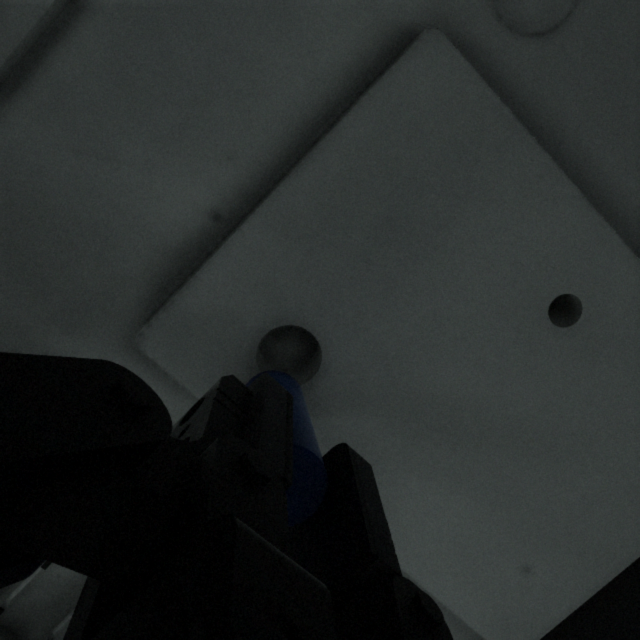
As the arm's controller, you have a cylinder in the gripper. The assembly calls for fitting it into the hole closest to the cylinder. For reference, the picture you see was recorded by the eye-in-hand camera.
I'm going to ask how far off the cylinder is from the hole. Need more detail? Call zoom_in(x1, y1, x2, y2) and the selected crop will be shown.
zoom_in(170, 250, 390, 470)
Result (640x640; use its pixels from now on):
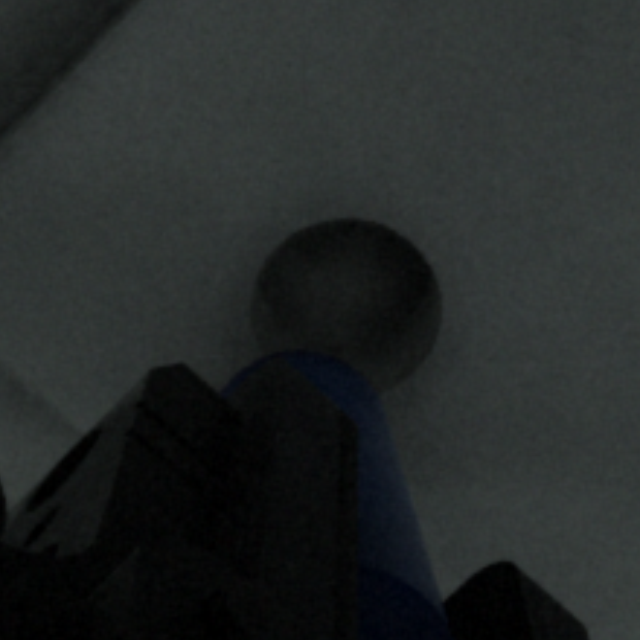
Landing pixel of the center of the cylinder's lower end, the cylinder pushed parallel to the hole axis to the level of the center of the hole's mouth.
(297, 416)
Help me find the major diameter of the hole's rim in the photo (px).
190
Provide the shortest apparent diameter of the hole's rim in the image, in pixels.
178
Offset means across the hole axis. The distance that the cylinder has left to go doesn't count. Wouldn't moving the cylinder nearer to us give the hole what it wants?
Yes
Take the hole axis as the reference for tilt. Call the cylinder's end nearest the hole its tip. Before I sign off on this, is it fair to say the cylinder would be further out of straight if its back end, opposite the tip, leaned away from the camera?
No
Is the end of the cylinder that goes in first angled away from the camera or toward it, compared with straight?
away
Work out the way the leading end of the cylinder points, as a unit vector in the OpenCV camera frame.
[-0.13, -0.19, 0.97]
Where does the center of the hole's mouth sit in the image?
(346, 310)
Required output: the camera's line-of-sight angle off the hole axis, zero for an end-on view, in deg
19
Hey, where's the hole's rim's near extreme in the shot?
(346, 219)
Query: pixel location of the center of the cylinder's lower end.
(297, 436)
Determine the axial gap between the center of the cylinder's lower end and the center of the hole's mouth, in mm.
5
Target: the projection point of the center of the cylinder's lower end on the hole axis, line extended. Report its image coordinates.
(347, 328)
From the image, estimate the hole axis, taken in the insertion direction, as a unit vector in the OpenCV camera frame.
[-0.06, -0.27, 0.96]
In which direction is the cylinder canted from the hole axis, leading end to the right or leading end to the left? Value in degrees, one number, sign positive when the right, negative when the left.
-4
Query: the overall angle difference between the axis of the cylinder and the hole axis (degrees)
6
